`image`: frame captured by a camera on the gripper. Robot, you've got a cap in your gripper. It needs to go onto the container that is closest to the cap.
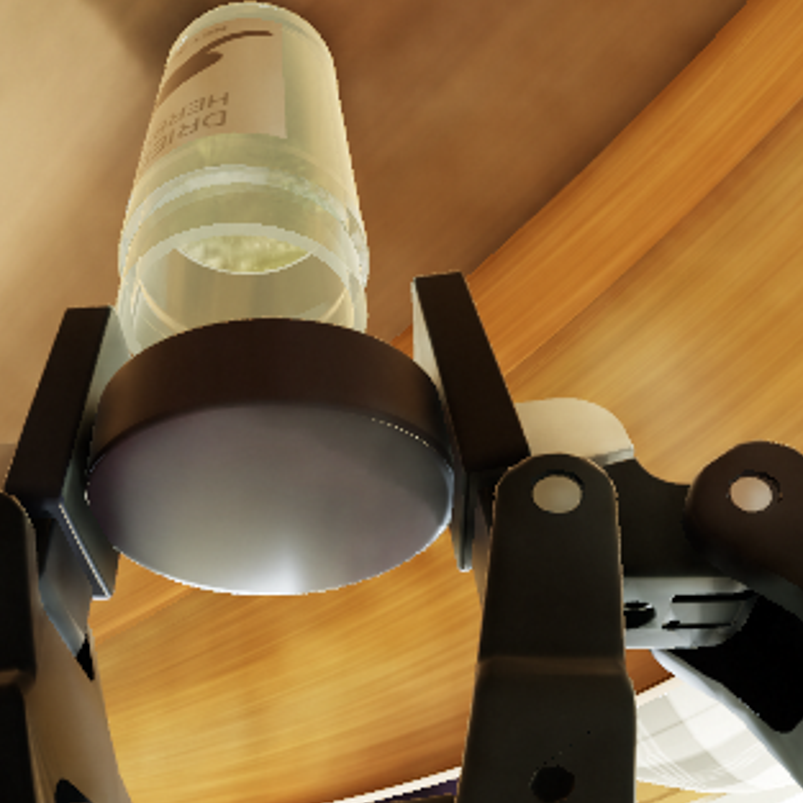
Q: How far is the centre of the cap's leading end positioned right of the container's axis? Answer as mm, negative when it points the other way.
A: 3.8
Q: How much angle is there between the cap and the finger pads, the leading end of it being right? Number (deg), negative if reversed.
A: 0
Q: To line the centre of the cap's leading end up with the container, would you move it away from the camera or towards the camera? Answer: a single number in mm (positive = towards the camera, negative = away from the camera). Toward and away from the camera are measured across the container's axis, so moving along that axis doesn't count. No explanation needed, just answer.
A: -3.1
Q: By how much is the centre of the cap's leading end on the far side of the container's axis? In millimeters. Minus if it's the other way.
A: -3.1
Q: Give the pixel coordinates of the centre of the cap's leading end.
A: (271, 439)
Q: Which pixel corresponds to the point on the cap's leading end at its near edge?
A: (272, 315)
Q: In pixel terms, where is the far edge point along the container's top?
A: (243, 404)
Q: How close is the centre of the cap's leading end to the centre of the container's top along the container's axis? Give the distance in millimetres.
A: 24.7 mm
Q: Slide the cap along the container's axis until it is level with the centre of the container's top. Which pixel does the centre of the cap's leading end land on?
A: (267, 309)
